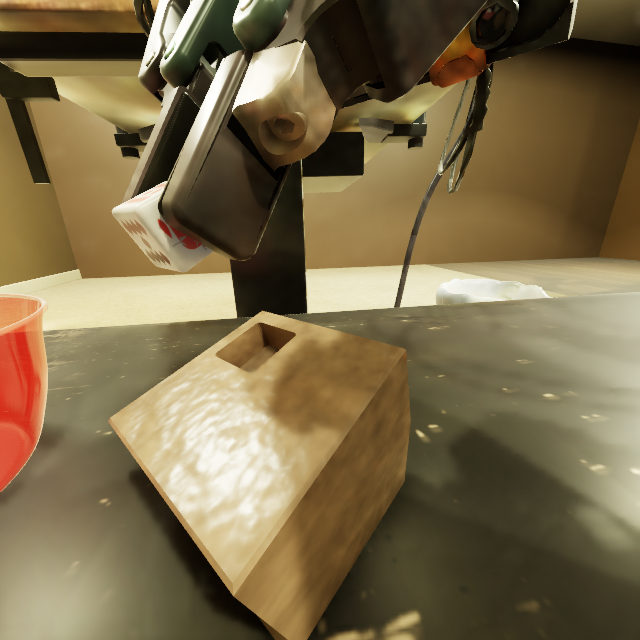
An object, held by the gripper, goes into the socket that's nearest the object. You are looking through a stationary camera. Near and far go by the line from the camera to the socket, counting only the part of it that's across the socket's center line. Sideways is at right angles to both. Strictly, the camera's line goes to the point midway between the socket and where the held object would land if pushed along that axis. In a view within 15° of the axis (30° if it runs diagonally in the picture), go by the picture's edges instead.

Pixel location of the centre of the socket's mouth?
(255, 344)

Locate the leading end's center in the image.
(194, 253)

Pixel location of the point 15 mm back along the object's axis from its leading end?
(154, 195)

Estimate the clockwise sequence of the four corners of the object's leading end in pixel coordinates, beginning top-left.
(155, 268), (202, 236), (234, 237), (184, 275)

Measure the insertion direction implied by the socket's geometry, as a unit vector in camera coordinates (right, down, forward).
[0.21, 0.83, 0.52]

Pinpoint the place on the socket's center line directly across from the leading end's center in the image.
(217, 256)

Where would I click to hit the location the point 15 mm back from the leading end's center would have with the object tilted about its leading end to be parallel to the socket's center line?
(165, 191)

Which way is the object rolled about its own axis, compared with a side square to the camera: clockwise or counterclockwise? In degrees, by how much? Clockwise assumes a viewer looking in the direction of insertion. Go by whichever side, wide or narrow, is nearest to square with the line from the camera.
Counterclockwise, 21°

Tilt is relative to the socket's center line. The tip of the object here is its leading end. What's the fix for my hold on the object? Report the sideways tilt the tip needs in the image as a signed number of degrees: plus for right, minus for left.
-9°

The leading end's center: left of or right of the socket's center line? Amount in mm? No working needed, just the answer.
Left, 4.6 mm

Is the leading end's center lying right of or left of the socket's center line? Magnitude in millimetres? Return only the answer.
Left, 4.6 mm

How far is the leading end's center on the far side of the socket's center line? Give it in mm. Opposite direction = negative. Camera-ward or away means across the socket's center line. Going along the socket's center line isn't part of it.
10.5

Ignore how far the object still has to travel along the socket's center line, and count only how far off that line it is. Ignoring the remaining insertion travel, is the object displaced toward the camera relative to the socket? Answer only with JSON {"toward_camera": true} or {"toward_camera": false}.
{"toward_camera": false}

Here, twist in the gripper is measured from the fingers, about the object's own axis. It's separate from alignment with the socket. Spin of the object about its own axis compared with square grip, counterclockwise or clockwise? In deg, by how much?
0°

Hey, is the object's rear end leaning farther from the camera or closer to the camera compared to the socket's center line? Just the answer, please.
Closer

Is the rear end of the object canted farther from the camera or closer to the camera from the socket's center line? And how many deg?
Closer, 6°
